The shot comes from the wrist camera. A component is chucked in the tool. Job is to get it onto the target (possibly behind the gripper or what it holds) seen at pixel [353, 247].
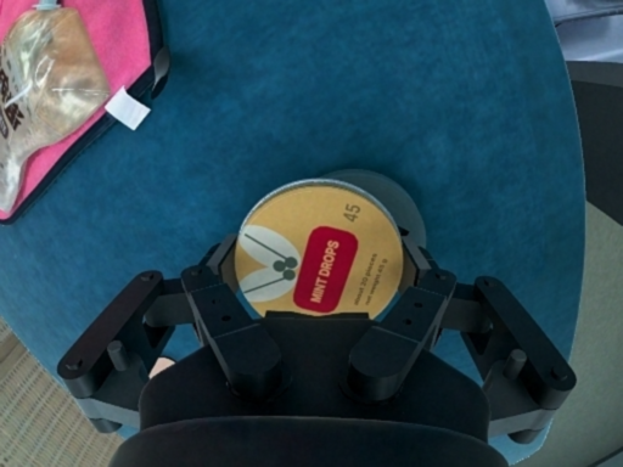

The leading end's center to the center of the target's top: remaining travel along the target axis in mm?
15.3 mm
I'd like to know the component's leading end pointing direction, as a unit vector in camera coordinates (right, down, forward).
[0.03, -0.36, 0.93]
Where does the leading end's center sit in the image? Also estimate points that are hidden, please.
x=318, y=262
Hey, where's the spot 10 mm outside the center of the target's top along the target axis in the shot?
x=353, y=258
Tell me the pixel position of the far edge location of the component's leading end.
x=316, y=328
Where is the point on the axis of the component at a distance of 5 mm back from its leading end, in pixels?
x=318, y=267
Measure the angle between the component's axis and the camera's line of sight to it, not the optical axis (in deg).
26.5 degrees
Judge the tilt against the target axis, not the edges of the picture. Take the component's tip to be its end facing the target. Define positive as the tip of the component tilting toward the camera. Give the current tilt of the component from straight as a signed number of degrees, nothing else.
-6.5
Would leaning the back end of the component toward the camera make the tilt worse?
Yes
